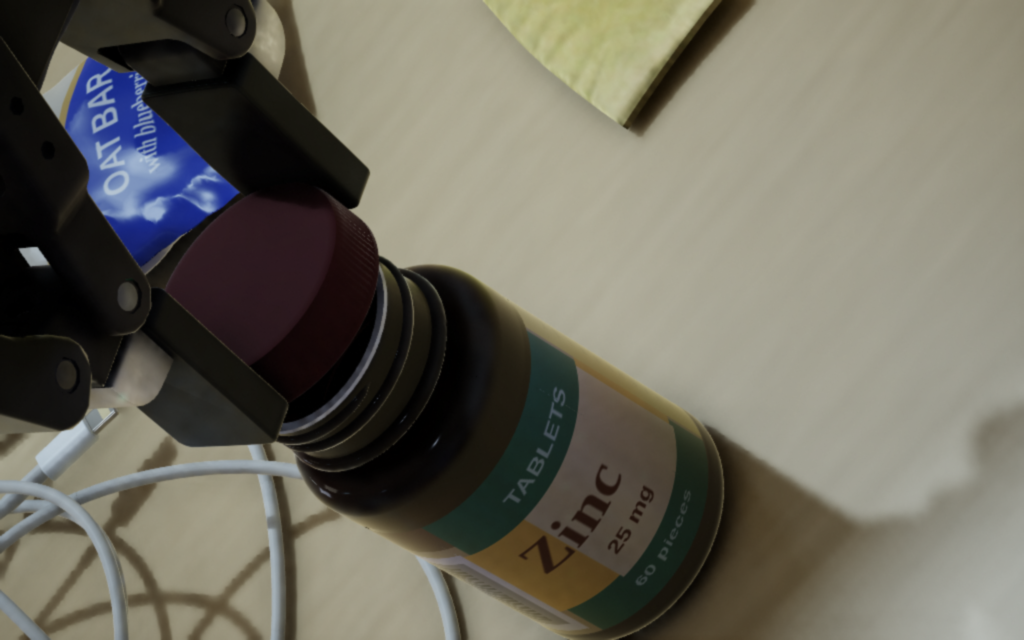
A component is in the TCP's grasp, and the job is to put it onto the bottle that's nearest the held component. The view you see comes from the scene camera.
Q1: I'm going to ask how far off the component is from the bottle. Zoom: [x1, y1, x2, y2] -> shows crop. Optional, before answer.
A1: [110, 90, 520, 500]
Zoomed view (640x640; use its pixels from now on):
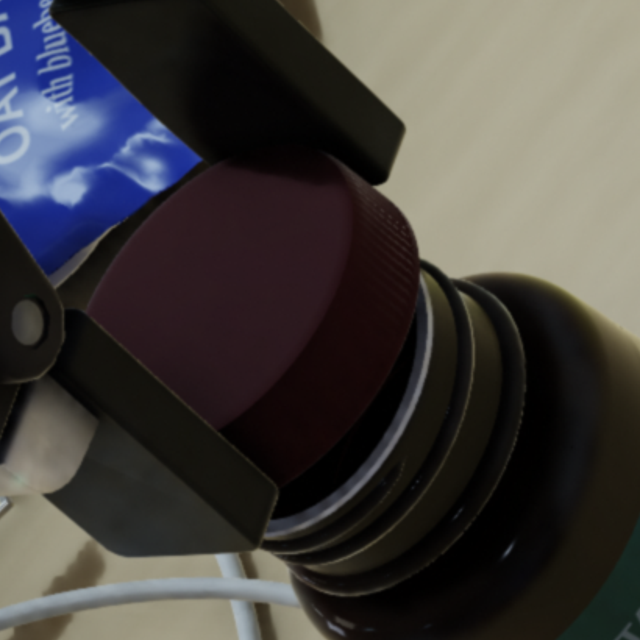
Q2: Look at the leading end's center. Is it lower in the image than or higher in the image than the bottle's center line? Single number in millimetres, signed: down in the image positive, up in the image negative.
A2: -1.1
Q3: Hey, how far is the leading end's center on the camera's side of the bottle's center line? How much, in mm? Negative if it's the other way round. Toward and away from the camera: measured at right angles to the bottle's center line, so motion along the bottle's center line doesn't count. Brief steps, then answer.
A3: Leading end at (272, 351), bottle at (308, 384)
Gap along the axis ≈ 4.3 mm
Pushed straight on, it lands at (299, 367)
Its miss has a component of 16.4 px farther from the camera
Scale that way ≈ 5.6 px/mm
Offset = 16.4 / 5.6 = 2.9 mm
Answer: -2.9
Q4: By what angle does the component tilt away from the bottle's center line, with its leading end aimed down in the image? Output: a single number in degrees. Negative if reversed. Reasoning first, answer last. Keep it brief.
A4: Leading end at (272, 351)
10 mm back along its center line: (212, 302)
If it were straight, that would be at (207, 312)
The difference has a component of 11.6 px up in the image
At about 9.36 px/mm, that's 11.6 / 9.36 = 1.2 mm
Its tail end leans asin(1.2 / 10) = 7° that way, so its leading end points down in the image
Answer: 7
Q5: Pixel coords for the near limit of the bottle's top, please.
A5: (396, 436)
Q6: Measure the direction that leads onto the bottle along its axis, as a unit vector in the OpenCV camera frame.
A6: [0.65, 0.41, 0.64]
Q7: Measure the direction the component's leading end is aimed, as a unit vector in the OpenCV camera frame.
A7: [0.60, 0.52, 0.60]
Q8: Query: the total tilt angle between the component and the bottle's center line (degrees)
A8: 7°
